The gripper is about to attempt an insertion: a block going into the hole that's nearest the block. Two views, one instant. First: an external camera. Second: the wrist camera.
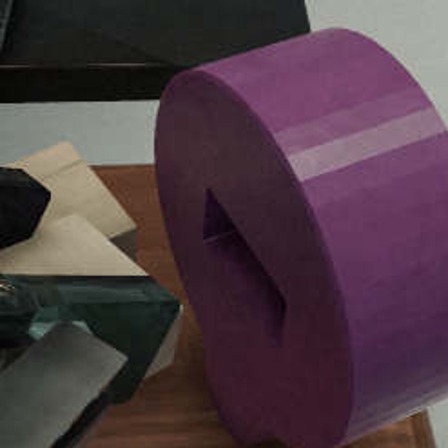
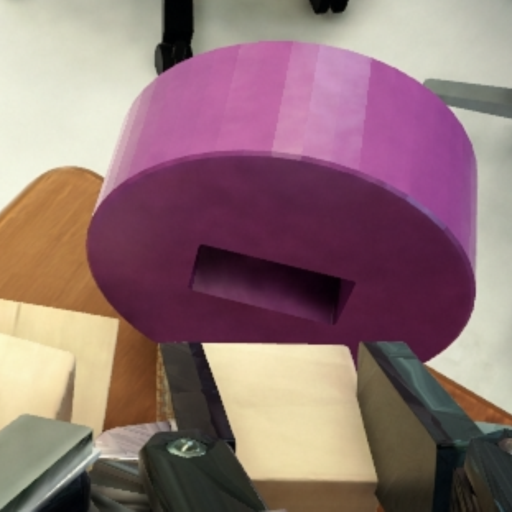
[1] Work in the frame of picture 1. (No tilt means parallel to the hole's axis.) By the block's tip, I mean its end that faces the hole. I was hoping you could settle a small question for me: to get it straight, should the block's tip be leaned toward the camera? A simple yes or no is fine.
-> Yes

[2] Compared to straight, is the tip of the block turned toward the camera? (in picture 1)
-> No

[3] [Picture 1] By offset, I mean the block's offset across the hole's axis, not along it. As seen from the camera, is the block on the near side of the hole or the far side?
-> near

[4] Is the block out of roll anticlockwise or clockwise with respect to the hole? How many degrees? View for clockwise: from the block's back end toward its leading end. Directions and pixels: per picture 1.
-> Anticlockwise, 4°

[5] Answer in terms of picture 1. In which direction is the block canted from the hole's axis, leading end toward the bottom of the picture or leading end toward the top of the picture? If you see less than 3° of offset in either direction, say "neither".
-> Up

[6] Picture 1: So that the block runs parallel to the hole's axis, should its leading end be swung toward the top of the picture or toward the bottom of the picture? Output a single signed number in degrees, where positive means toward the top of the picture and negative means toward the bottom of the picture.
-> -6
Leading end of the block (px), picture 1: (125, 286)
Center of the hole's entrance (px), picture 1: (242, 269)
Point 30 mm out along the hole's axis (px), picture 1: (100, 322)
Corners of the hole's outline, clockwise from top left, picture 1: (207, 184), (287, 301), (278, 353), (202, 239)
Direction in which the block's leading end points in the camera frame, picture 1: [0.67, -0.41, 0.62]
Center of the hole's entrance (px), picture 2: (268, 285)
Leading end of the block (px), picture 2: (259, 368)
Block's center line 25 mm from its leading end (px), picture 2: (281, 485)
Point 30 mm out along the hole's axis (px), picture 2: (246, 411)
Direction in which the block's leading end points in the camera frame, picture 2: [0.03, -0.66, 0.75]
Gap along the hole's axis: 25.0 mm
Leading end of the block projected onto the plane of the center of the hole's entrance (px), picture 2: (277, 262)
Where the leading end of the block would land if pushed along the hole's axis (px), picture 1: (246, 242)

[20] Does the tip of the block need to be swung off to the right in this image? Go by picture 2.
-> Yes.

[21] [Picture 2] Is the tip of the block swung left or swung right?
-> It's swung left.
